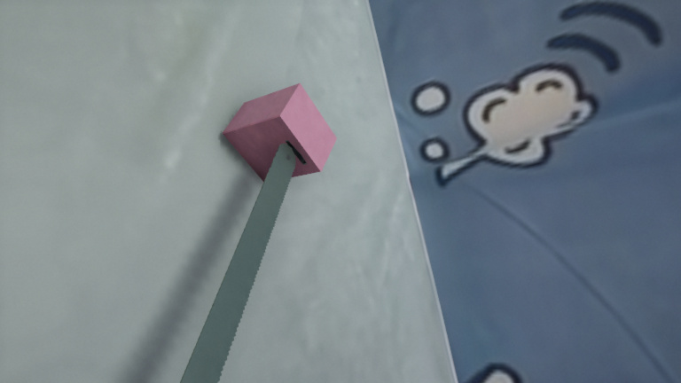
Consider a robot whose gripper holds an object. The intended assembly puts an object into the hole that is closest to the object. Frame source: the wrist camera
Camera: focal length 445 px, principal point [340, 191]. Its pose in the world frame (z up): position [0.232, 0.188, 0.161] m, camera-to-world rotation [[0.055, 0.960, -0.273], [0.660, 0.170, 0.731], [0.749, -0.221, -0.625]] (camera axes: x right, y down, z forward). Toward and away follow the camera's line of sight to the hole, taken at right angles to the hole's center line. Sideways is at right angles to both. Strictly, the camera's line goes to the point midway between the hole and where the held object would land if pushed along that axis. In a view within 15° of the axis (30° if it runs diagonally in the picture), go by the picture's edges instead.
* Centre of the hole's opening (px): [296, 152]
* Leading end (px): [290, 148]
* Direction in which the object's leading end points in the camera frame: [0.17, -0.70, 0.69]
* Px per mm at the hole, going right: 2.4
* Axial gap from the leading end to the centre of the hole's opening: 1.2 mm
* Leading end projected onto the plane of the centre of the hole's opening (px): [291, 146]
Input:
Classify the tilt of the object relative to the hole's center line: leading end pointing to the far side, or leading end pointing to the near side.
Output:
Far side
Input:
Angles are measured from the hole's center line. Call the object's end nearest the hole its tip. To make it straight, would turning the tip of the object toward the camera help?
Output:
Yes
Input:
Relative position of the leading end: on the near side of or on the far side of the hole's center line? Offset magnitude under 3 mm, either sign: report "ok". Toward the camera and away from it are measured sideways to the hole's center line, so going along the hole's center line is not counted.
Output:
ok
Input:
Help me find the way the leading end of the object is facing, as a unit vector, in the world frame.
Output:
[-0.86, 0.50, -0.15]
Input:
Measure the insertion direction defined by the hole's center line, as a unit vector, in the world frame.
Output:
[-0.85, 0.53, 0.00]
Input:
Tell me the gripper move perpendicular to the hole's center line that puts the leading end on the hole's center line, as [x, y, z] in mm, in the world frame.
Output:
[2.0, 3.2, -0.6]
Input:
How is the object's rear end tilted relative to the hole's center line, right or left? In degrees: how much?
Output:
5° right
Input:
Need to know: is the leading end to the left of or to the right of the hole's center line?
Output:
Left
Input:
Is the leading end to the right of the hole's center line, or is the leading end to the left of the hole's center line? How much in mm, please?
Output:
3.0 mm left
